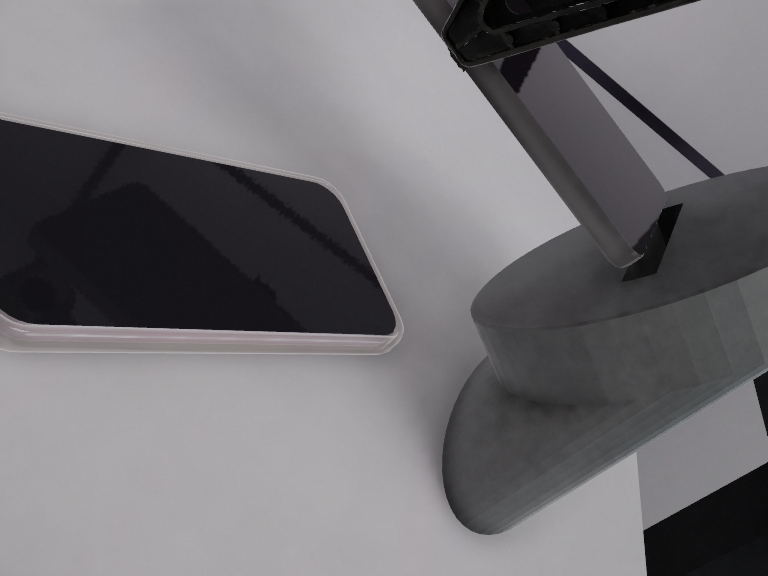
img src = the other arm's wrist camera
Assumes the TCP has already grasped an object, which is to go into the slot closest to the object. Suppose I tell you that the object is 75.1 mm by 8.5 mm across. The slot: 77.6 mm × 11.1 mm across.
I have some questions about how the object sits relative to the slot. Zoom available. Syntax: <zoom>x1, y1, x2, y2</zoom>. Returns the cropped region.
<zoom>298, 0, 768, 470</zoom>
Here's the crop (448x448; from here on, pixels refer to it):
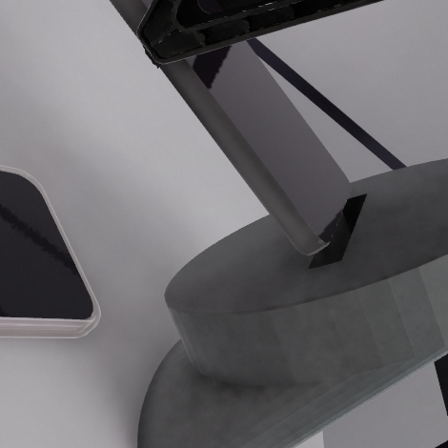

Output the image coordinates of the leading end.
[332, 221]

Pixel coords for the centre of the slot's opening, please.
[340, 227]

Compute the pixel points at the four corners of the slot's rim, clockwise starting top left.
[339, 201], [367, 193], [341, 260], [307, 269]

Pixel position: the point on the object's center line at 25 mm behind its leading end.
[290, 165]

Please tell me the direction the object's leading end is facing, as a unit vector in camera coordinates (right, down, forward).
[0.61, 0.79, 0.06]

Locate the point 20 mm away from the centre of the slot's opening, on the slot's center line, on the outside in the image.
[321, 175]

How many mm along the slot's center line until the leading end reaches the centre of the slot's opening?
3 mm

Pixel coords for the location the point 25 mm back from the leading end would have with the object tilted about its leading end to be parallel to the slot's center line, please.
[308, 156]

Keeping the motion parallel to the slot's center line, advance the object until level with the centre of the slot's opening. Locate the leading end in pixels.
[335, 229]

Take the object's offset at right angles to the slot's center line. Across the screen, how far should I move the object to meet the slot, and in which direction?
2 mm to the right

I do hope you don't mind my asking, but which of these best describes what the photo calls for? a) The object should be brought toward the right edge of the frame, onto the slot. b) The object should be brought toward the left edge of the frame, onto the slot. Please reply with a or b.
a

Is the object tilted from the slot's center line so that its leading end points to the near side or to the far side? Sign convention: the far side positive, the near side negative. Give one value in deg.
-3

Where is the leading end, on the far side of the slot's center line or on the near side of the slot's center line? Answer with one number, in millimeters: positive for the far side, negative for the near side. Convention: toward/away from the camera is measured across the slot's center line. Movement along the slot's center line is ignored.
0

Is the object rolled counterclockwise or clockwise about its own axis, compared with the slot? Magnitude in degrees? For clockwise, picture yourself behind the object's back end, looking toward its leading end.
0 degrees
